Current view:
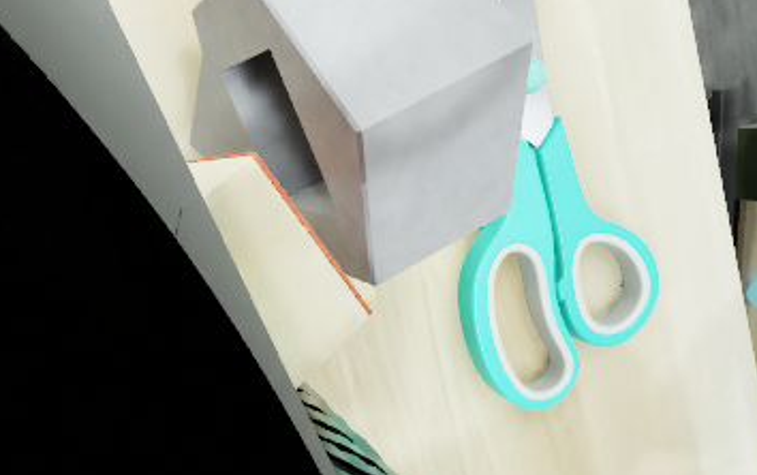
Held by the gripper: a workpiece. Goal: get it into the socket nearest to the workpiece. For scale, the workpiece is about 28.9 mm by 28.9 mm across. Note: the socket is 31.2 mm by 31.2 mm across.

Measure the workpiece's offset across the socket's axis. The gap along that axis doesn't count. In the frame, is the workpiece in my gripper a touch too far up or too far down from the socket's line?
down
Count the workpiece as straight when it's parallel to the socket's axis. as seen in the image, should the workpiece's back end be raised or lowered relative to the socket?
it should be raised.
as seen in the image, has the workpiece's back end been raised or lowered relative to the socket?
it's been lowered.
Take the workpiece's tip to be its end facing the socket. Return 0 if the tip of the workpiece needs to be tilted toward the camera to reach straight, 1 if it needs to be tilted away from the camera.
0
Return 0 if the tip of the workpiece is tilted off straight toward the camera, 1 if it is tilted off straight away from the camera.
1
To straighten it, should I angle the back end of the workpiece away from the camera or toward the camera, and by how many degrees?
Away from the camera, 3 degrees
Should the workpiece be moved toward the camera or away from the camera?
away from the camera
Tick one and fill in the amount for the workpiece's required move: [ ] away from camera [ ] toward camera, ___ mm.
Away from camera, 23 mm
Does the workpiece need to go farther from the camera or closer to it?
Farther from the camera, by 23 mm.
